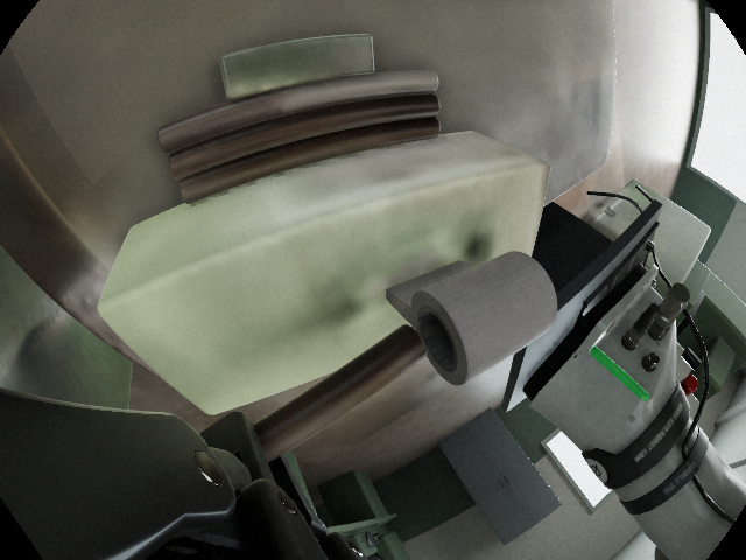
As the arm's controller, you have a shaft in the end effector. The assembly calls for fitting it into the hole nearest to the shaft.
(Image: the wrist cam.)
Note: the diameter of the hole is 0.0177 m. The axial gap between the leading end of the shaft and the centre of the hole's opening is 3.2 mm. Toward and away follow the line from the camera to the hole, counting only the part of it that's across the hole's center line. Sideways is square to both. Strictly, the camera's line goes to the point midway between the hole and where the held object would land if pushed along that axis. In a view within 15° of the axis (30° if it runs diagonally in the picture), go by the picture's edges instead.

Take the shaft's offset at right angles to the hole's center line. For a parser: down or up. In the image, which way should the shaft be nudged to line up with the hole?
down
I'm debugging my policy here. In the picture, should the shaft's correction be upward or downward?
Downward
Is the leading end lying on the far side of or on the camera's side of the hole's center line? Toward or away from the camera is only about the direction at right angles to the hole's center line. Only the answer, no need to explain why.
Far side
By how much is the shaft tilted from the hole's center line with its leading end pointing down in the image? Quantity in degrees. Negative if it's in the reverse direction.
-12
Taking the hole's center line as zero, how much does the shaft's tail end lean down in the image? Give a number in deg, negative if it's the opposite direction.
12
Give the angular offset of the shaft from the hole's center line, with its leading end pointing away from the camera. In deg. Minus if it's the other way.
0
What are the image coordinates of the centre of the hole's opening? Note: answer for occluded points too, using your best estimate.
[436, 339]
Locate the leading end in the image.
[415, 338]
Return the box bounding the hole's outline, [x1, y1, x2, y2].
[420, 310, 454, 366]
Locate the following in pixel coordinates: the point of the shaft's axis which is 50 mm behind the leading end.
[278, 432]
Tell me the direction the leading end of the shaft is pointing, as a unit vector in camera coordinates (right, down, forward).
[0.80, -0.51, 0.30]
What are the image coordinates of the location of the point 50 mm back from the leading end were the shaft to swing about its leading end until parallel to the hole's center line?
[262, 401]
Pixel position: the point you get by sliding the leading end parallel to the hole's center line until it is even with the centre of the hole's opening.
[424, 334]
